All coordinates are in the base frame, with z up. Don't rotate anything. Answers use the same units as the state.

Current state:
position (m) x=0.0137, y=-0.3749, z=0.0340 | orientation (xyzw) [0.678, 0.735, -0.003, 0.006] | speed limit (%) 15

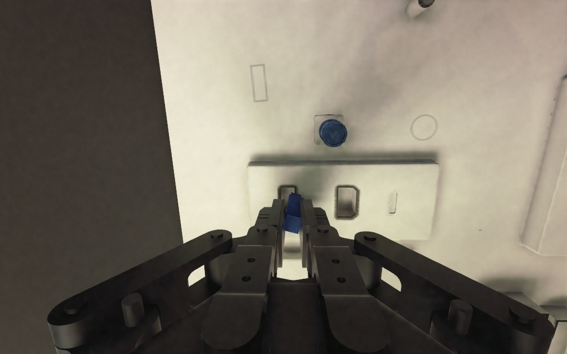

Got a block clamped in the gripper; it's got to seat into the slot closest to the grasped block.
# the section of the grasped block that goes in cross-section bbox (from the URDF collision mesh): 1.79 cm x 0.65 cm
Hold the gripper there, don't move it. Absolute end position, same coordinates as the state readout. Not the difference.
x=0.0137, y=-0.3749, z=0.0340
